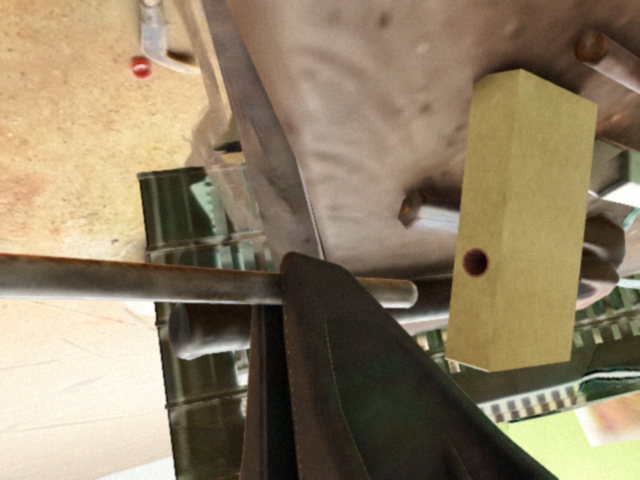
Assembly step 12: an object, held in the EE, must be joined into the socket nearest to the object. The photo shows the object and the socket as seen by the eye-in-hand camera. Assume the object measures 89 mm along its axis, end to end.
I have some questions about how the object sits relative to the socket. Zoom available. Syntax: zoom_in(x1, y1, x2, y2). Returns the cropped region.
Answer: zoom_in(350, 190, 580, 420)
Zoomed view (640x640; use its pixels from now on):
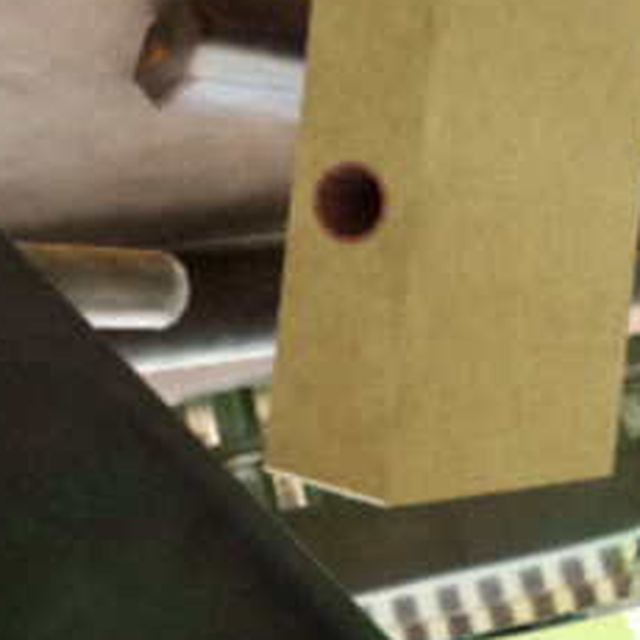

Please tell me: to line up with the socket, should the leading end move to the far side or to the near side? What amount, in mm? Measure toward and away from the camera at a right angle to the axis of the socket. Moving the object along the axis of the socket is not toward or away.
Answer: Far side, 7.1 mm

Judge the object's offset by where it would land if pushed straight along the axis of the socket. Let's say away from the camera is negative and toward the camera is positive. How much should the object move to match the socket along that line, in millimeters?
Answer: -7.1 mm

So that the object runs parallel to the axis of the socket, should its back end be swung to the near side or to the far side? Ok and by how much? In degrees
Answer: Near side, 1°

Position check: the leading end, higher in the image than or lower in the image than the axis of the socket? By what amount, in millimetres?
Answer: Lower, 7.5 mm

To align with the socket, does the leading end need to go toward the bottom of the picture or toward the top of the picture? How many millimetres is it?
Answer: Up, 7.5 mm

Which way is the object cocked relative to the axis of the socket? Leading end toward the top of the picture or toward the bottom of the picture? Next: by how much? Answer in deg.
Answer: Down, 2°

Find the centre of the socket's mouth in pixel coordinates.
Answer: (349, 201)

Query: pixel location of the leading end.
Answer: (158, 290)

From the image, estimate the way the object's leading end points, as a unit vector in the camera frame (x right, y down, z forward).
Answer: [0.78, 0.09, 0.62]

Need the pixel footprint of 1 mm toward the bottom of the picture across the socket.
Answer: 11.4

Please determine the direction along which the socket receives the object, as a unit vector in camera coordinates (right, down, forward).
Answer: [0.77, 0.06, 0.64]

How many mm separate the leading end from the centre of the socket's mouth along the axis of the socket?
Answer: 32.8 mm

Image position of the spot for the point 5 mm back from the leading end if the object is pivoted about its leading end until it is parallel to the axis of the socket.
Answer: (109, 289)

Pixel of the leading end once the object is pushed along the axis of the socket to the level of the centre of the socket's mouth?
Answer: (418, 291)
